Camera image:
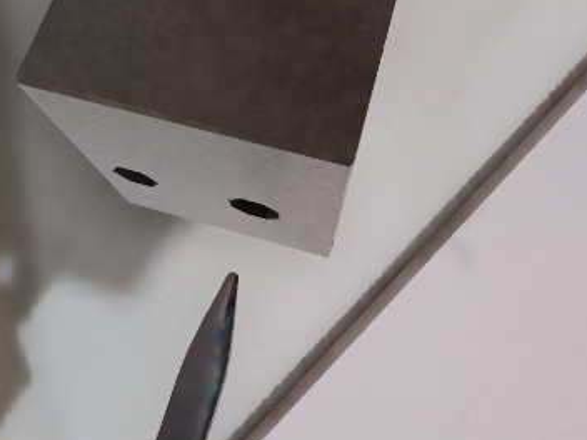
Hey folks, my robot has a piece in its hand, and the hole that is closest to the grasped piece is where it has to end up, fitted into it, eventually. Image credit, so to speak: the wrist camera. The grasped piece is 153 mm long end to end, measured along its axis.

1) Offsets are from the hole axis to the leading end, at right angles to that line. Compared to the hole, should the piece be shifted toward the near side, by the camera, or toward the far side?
Toward the near side, 3.5 mm.
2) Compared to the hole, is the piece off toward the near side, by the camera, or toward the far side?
Toward the far side, 3.5 mm.
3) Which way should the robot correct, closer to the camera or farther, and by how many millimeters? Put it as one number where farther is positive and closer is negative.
-3.5 mm
